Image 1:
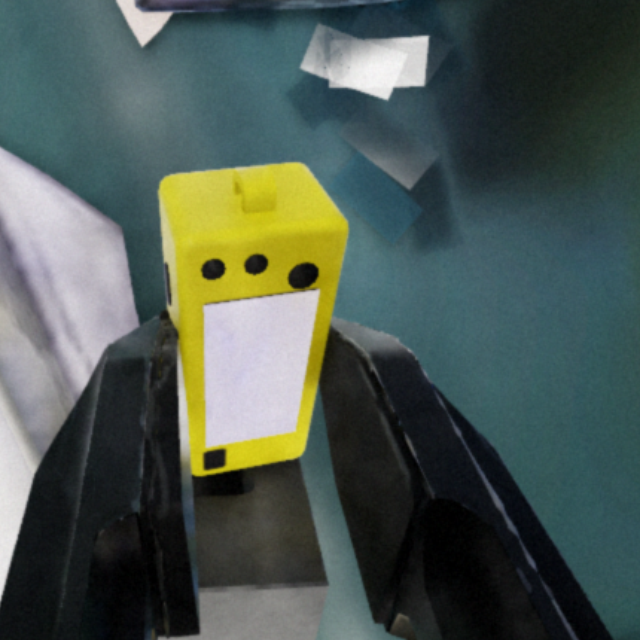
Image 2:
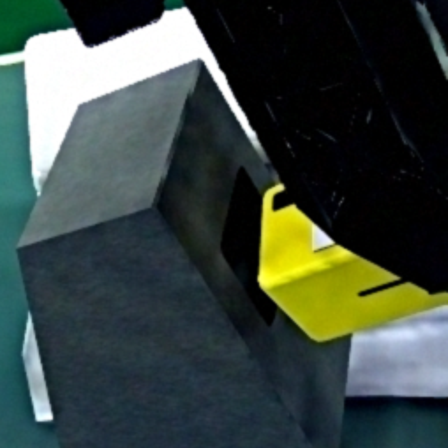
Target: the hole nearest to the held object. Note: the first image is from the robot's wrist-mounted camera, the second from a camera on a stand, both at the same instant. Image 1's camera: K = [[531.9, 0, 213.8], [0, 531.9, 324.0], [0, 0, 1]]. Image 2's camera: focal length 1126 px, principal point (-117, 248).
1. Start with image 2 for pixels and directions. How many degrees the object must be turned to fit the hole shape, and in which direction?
9° clockwise

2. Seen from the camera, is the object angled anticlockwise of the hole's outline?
Yes

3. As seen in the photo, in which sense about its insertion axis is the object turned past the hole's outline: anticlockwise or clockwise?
anticlockwise

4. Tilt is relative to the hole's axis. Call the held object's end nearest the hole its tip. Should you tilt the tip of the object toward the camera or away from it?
toward

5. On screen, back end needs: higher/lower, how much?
Lower, 5°

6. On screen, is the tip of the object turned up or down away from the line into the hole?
down

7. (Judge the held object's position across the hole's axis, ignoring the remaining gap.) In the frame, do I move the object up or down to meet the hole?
up

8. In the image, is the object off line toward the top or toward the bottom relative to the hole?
Toward the bottom

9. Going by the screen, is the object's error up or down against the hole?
The error is down on the screen.

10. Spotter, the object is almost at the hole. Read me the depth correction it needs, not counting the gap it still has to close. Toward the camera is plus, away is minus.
-9 mm
